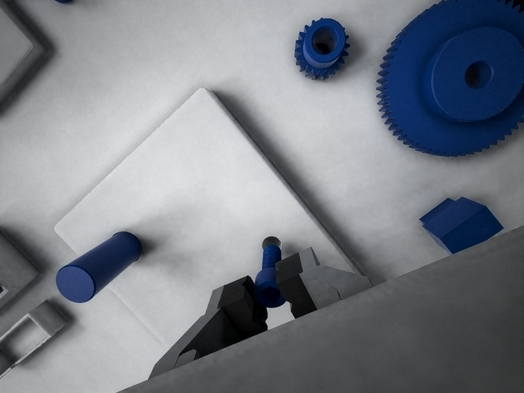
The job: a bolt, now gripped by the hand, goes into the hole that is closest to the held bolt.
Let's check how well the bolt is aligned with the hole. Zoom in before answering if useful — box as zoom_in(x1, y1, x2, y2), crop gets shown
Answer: zoom_in(200, 190, 300, 290)
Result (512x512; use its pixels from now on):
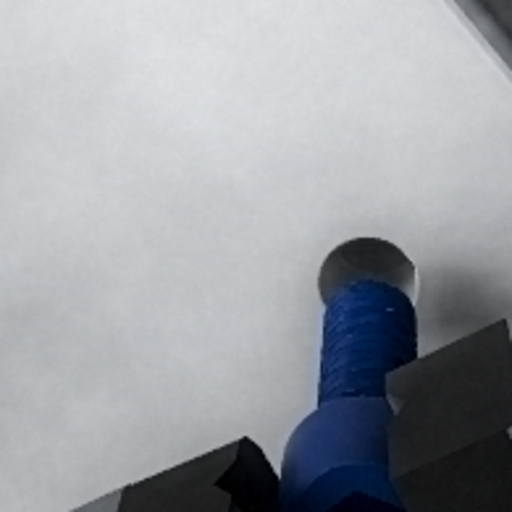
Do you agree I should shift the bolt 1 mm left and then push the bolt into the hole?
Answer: Not yet. Tilt the bolt's tail end 3° left and 9° toward the camera, pivoting on its leading end. Then make that move, and push it straight in.
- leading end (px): (370, 316)
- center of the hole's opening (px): (368, 284)
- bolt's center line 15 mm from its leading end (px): (367, 420)
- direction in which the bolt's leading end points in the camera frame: [0.05, -0.38, 0.93]
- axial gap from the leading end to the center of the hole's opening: 7 mm
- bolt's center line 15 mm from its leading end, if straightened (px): (360, 394)
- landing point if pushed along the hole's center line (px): (374, 285)
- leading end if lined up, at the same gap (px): (364, 315)
